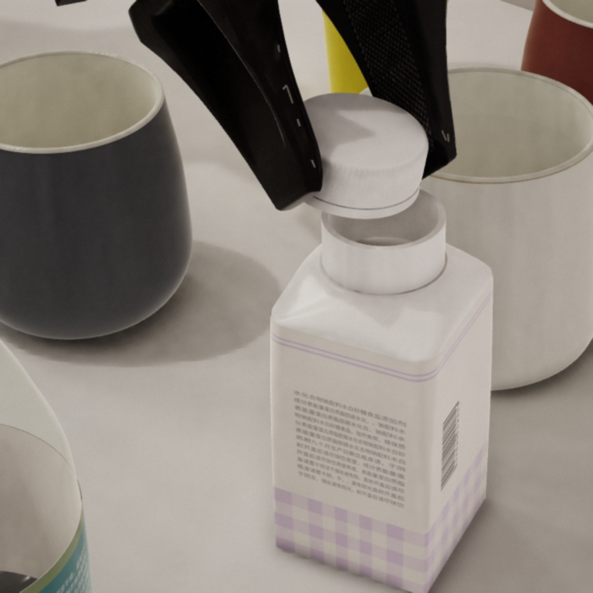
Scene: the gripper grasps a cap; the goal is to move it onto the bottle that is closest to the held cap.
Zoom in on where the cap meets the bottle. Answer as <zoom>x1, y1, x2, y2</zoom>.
<zoom>220, 60, 510, 350</zoom>
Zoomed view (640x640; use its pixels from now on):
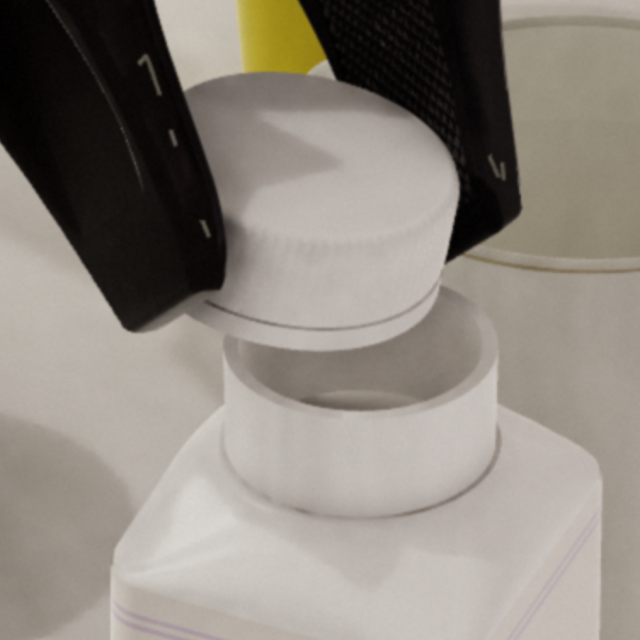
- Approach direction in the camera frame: [0.03, 0.82, 0.58]
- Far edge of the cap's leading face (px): [288, 170]
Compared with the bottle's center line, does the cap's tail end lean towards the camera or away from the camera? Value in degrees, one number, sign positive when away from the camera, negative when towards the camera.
-3
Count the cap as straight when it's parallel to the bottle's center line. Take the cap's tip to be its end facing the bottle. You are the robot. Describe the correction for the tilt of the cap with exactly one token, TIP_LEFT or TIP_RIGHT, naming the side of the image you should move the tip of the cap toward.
TIP_RIGHT
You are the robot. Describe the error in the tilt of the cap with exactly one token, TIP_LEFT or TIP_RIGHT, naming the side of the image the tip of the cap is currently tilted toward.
TIP_LEFT
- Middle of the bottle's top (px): [360, 343]
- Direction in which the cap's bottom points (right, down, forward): [-0.14, 0.77, 0.62]
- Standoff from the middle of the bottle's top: 8.9 mm
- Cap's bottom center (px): [285, 256]
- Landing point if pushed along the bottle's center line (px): [286, 313]
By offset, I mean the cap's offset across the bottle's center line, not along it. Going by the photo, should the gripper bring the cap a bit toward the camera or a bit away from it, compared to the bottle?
A bit toward the camera, 7.6 mm.
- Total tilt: 10°
